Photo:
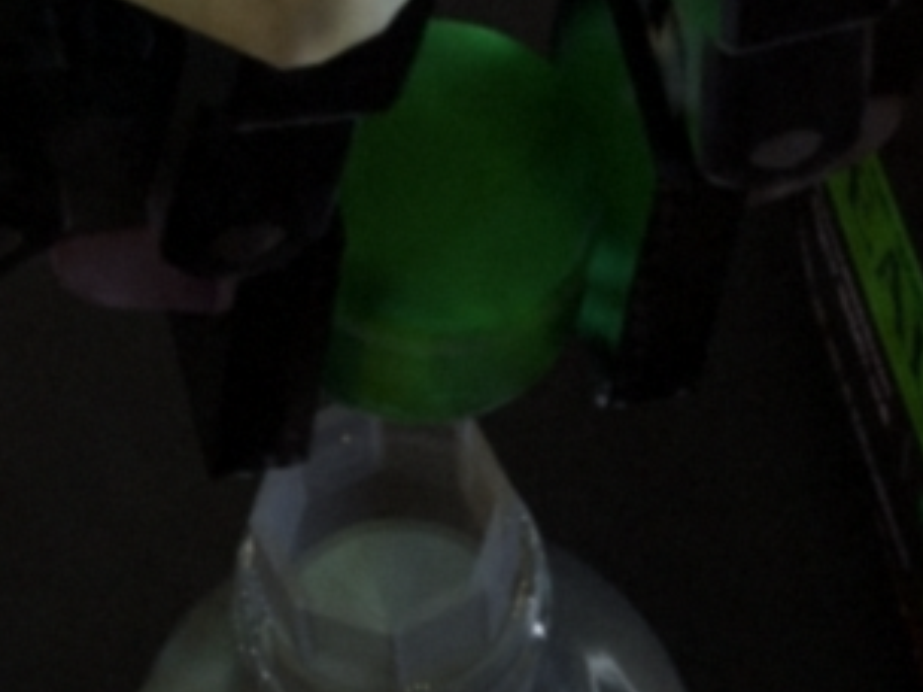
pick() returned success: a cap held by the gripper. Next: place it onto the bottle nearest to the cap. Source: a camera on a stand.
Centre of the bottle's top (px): [383, 509]
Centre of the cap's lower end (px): [413, 272]
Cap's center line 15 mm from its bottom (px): [433, 183]
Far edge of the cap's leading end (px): [399, 122]
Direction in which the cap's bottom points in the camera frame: [-0.10, 0.42, 0.90]
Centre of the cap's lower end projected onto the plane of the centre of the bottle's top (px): [419, 341]
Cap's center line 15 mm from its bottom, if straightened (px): [407, 190]
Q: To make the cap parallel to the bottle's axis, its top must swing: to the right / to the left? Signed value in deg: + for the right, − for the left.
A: -7
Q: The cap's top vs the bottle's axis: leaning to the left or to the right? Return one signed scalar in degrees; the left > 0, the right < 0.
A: -7
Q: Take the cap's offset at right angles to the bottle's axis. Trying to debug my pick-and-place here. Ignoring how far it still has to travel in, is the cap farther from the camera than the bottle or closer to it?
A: Farther
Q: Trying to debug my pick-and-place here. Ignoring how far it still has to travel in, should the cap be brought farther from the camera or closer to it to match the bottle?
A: Closer
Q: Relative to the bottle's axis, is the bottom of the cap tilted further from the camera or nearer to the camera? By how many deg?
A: Nearer, 1 degree
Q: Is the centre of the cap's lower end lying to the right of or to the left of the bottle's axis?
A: Right
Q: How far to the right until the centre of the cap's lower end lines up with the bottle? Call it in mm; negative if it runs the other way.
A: -4
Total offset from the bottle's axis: 14 mm
